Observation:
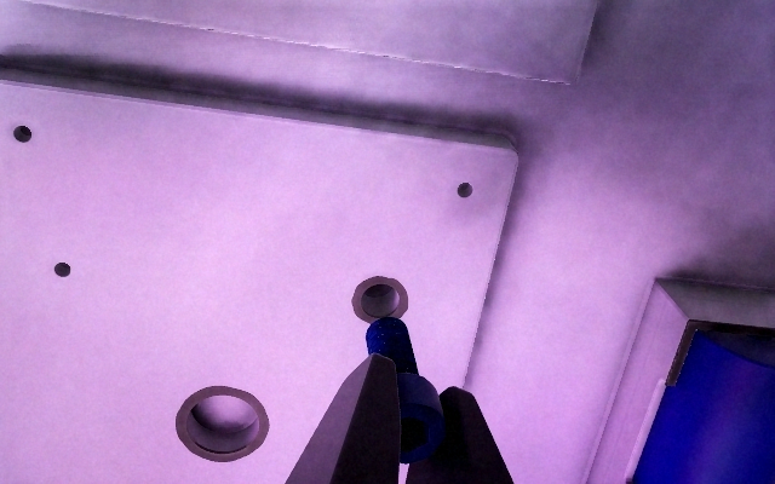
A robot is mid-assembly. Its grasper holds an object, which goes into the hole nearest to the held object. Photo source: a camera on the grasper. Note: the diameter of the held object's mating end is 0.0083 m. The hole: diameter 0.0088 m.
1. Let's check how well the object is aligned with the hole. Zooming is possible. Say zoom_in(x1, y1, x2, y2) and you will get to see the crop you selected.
zoom_in(200, 124, 560, 484)
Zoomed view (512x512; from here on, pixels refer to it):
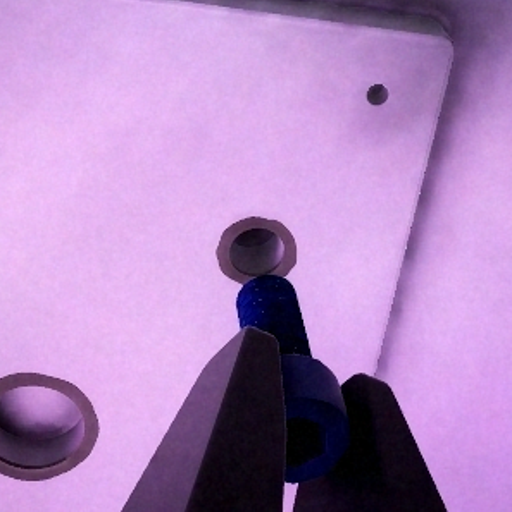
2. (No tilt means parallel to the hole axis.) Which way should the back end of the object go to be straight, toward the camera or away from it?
Toward the camera, by 3°.
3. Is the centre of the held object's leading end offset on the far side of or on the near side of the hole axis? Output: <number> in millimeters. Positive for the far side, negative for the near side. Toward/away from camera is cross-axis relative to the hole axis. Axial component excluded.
-9.3
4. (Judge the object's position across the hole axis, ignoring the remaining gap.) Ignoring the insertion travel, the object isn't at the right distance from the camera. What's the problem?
It's too close to the camera.
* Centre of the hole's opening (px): (256, 252)
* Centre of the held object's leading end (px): (265, 297)
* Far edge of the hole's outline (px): (261, 276)
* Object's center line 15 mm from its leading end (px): (278, 366)
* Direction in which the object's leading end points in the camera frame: [-0.11, -0.47, 0.88]
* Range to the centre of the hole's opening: 18.7 cm
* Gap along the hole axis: 28.9 mm
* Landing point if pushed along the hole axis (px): (246, 201)
